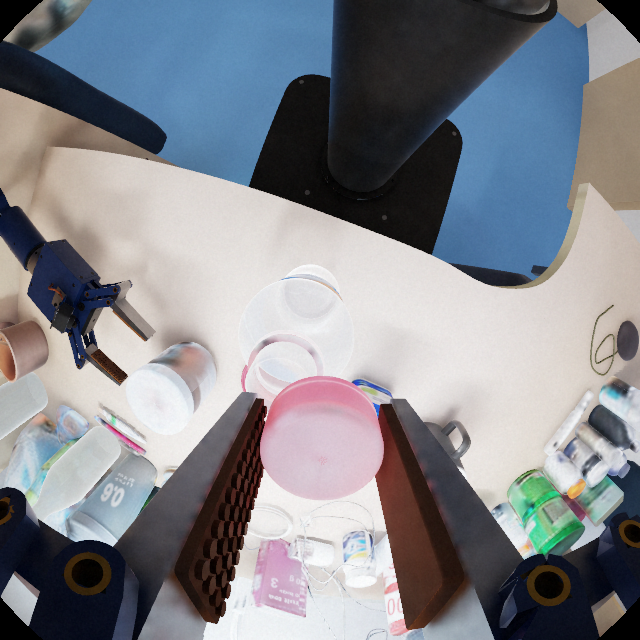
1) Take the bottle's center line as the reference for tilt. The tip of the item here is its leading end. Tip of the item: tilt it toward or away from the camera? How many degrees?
Toward, 4°
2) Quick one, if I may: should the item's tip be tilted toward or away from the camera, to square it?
Toward
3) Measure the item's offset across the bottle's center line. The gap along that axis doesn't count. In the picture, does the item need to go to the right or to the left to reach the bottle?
It needs to go to the left.
